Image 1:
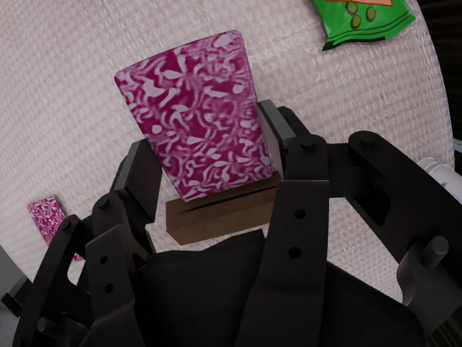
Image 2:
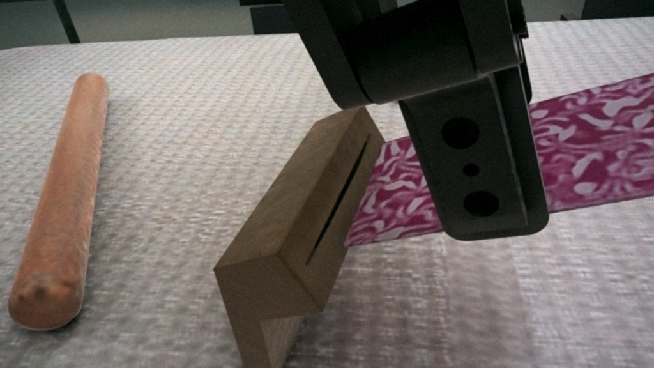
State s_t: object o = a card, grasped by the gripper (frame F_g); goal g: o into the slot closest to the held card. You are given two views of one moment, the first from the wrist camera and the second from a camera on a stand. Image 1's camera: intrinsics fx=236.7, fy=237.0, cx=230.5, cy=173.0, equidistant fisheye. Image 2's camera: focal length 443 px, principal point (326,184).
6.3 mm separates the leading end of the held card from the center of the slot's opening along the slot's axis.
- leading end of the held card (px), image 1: (227,189)
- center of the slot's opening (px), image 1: (231,198)
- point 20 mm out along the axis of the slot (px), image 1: (223,178)
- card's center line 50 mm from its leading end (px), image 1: (200,121)
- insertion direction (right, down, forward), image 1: [0.21, 0.63, 0.75]
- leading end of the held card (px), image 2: (365,189)
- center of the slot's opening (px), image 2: (345,189)
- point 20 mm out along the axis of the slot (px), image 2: (398,172)
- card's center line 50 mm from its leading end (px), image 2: (529,152)
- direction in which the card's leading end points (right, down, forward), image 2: [-0.85, 0.20, 0.48]
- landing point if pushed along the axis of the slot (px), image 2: (349,194)
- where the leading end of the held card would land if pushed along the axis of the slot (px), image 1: (230,195)
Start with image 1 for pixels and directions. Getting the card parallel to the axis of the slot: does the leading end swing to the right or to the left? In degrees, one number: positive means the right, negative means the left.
-1
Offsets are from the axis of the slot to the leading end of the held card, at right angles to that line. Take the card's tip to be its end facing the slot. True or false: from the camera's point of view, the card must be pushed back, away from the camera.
False
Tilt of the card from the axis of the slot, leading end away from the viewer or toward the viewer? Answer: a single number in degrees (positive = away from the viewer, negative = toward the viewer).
-6
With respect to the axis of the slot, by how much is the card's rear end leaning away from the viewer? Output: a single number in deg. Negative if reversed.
6
